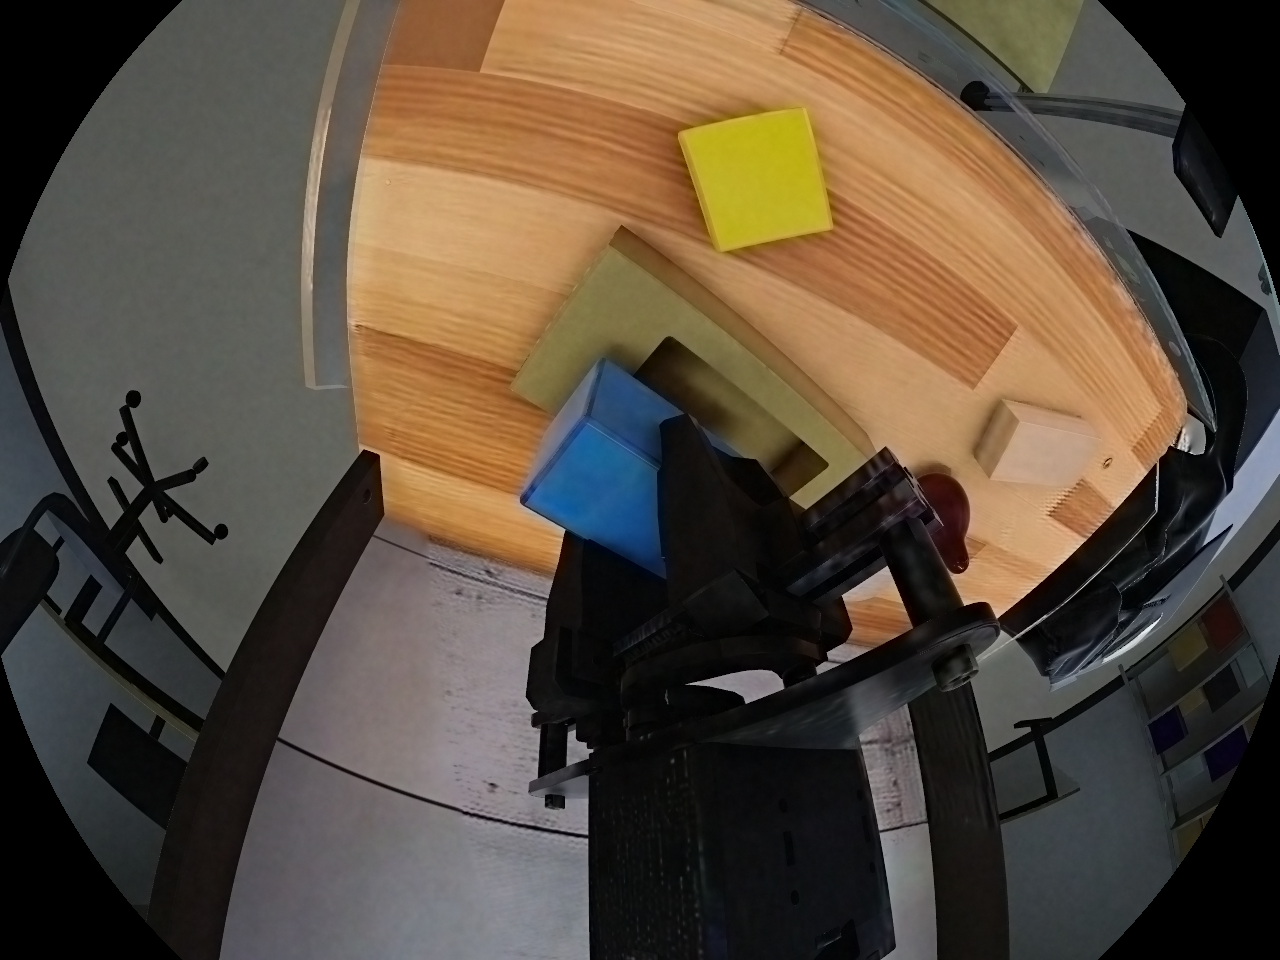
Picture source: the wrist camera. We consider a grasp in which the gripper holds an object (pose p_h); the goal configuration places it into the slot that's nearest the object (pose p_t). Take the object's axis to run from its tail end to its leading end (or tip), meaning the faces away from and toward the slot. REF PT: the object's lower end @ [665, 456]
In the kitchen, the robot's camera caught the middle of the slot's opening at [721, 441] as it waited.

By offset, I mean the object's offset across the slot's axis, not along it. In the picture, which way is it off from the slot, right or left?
left
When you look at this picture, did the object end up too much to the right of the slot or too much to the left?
left
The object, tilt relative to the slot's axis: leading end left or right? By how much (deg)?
left, 1°
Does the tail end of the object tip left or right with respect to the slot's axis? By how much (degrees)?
right, 1°
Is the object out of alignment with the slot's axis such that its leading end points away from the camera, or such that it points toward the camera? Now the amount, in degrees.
away, 2°
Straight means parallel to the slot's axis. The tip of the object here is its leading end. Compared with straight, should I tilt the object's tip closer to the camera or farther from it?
Closer to the camera.
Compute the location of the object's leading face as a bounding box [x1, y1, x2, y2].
[542, 353, 779, 535]
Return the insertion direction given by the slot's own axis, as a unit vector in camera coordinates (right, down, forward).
[0.07, -0.66, 0.75]
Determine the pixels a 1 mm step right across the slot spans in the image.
3.5
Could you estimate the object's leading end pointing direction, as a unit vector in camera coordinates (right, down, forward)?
[0.06, -0.63, 0.77]
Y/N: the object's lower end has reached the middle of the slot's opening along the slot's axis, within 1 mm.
no
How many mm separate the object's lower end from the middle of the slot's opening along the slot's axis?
8.3 mm
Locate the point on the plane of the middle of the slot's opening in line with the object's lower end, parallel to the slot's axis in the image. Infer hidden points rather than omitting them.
[665, 438]
